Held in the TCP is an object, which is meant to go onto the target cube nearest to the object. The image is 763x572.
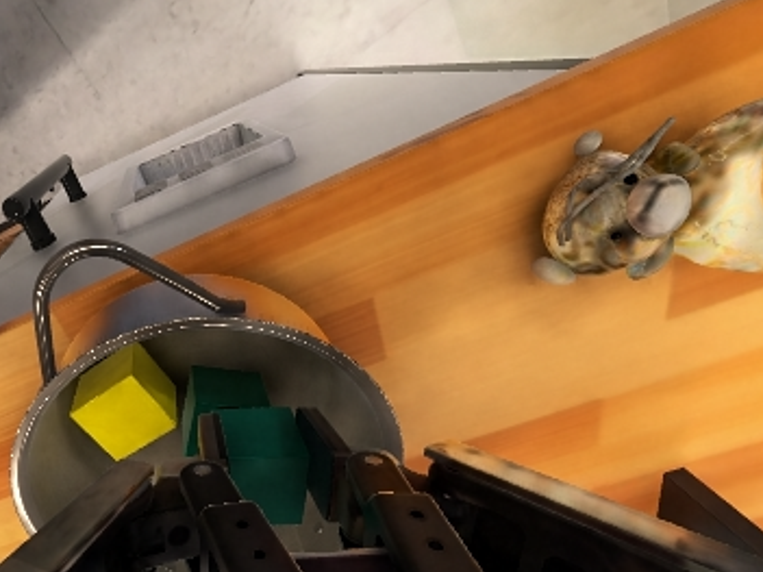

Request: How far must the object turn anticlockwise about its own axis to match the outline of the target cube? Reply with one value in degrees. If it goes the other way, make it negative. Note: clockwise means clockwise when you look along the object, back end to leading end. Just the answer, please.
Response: -9
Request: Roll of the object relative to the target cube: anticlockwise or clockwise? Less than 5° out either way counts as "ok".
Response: Anticlockwise
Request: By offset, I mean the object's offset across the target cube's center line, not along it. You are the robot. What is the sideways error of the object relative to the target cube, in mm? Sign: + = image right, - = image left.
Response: +7.3 mm
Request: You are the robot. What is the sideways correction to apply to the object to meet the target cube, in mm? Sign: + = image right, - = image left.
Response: -7.3 mm
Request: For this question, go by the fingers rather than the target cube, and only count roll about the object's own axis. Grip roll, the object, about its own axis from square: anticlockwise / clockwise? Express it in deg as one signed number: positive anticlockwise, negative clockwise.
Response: -1
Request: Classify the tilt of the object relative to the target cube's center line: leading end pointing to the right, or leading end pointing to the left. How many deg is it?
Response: 2° left
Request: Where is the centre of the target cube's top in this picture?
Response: (227,438)
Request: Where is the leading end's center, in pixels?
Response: (247,440)
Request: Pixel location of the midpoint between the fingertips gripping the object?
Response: (255,432)
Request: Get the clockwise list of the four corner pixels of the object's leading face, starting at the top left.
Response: (209,408), (290,405), (282,470), (207,473)
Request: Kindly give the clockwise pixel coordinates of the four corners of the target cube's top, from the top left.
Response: (195,402), (274,411), (256,471), (183,464)
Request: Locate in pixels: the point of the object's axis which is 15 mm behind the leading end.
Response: (254,466)
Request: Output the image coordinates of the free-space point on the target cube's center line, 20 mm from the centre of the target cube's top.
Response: (233,473)
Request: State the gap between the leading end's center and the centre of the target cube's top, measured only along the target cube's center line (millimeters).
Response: 4.4
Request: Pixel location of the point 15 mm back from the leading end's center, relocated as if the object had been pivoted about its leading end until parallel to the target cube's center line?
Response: (253,467)
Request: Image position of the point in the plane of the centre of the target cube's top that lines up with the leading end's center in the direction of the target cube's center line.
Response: (245,433)
